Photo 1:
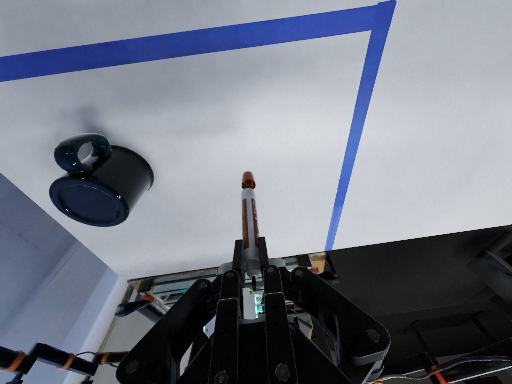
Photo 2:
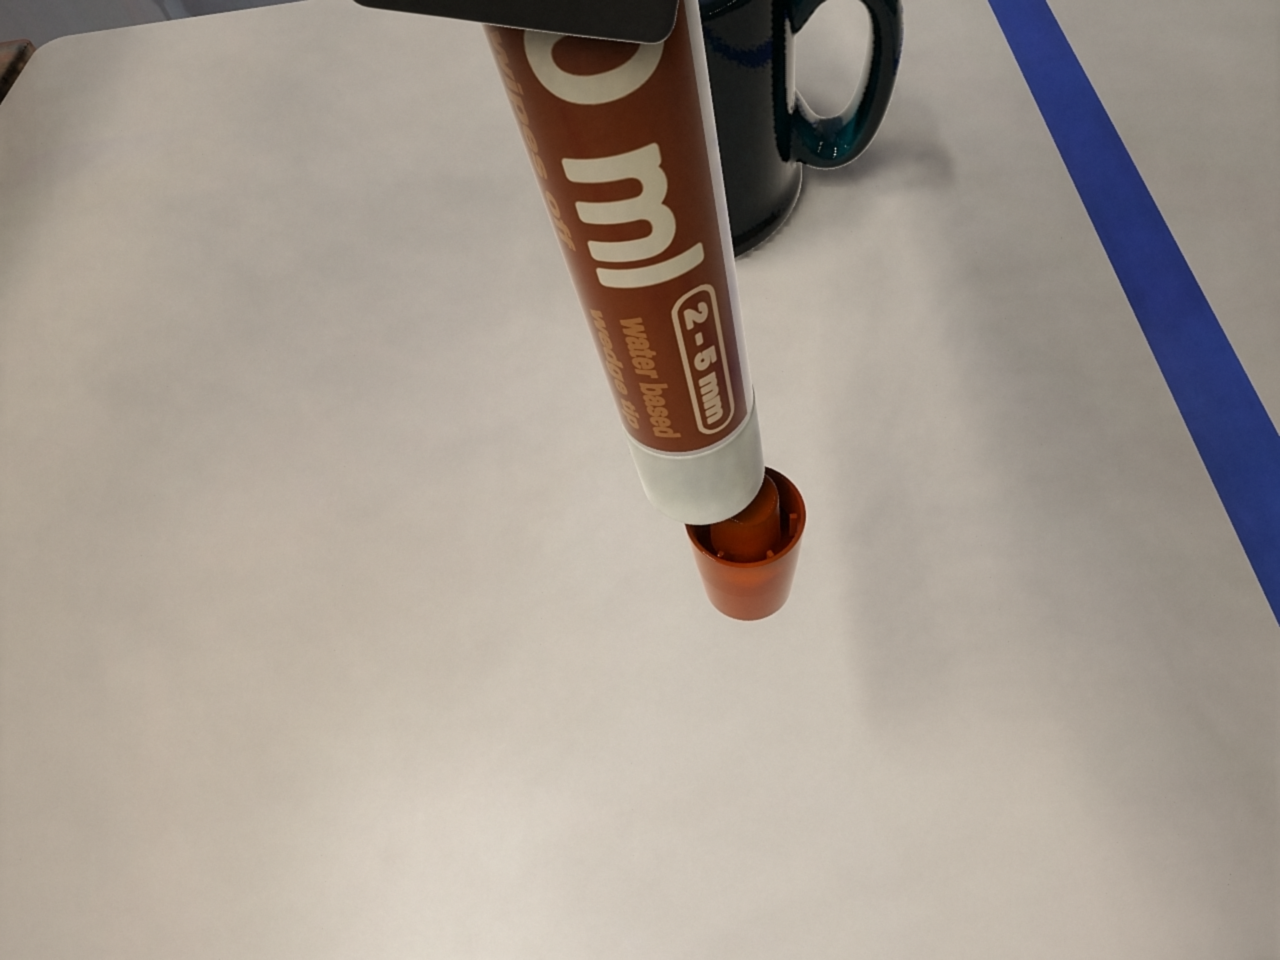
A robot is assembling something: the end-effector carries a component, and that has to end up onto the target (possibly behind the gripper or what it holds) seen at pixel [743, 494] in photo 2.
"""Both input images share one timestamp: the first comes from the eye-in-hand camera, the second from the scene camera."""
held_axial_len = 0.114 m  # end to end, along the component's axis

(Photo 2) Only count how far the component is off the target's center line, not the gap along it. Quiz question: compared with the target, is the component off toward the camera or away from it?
Away from it
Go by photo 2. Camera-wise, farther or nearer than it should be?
Farther
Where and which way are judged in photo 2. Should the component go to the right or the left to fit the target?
It should go to the right.
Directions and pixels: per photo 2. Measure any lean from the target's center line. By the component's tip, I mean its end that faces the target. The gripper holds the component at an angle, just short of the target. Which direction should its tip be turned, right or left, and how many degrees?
Left, 4 degrees
